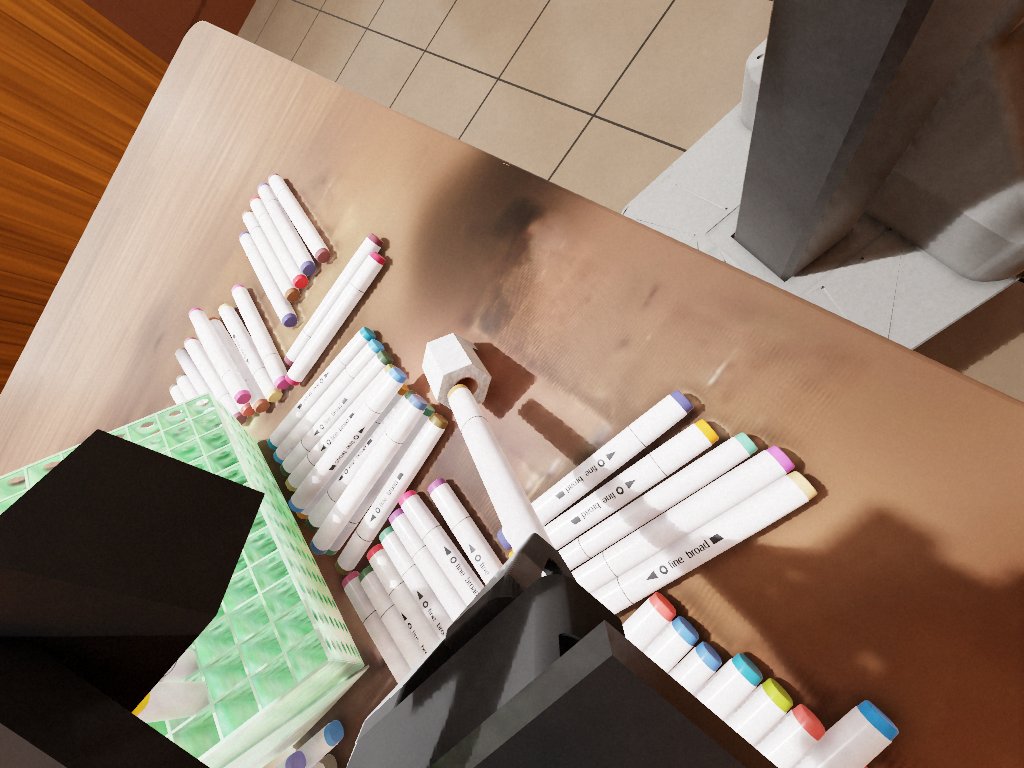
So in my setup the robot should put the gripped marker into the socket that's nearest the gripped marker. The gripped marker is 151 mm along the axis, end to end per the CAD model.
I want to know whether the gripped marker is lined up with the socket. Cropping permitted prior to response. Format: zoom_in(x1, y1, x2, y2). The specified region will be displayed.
zoom_in(400, 340, 500, 440)
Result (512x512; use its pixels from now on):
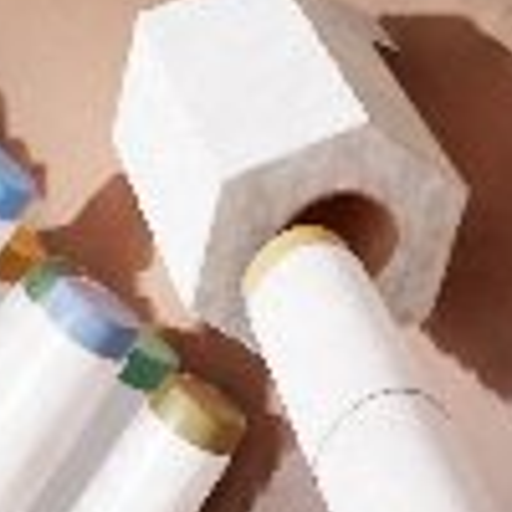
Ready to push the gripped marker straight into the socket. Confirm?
Not yet. Move the gripped marker 5.2 mm right and 3.9 mm away from the camera. Then push it straight in.
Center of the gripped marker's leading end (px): (294, 269)
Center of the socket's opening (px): (330, 251)
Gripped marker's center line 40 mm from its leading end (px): (391, 468)
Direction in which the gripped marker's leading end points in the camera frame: [-0.37, -0.54, 0.75]
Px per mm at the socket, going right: 7.7
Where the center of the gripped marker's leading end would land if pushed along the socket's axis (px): (284, 248)
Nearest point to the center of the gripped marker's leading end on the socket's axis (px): (342, 272)
